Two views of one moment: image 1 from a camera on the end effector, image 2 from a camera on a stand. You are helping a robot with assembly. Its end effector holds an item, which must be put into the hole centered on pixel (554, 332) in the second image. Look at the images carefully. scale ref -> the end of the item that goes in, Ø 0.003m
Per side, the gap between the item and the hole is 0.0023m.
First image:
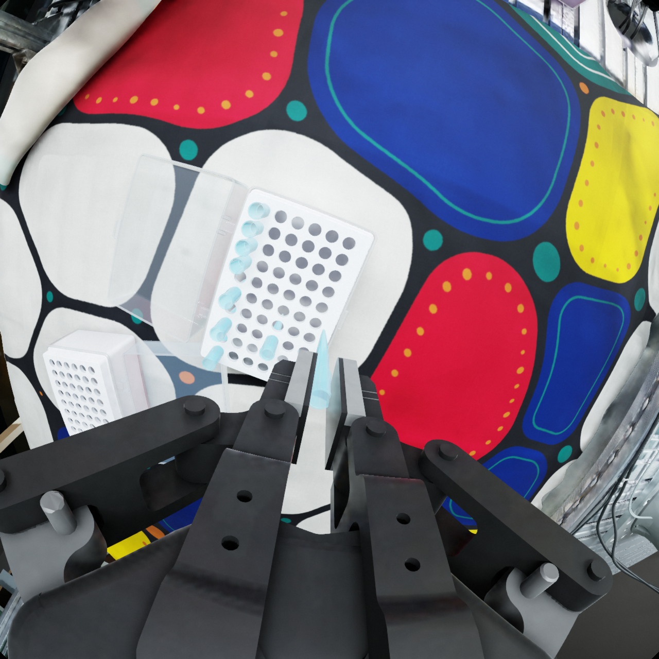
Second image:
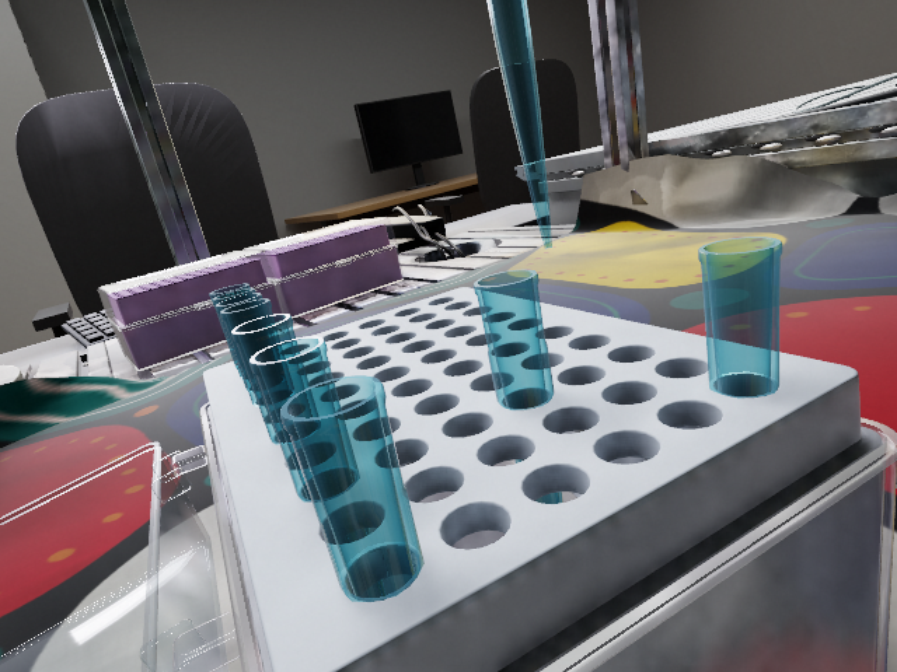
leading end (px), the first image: (323, 330)
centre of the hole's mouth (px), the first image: (315, 323)
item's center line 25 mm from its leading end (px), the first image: (322, 348)
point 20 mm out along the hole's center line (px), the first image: (313, 335)
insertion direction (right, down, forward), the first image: [0.00, -0.35, 0.94]
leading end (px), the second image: (548, 247)
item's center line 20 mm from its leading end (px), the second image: (531, 144)
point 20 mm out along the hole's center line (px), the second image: (538, 233)
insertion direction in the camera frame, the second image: [0.21, 0.93, 0.29]
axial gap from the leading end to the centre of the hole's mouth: 16.0 mm
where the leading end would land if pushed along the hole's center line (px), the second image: (560, 322)
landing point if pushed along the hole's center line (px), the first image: (324, 321)

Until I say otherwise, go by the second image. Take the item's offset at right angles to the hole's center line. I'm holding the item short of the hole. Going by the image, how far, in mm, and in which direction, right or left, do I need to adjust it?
1.5 mm, left

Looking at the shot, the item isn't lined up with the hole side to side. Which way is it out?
Right

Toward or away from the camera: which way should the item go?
Toward the camera

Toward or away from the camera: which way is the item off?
Away from the camera

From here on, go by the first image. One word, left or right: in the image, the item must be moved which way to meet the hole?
left

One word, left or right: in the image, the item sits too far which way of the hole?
right
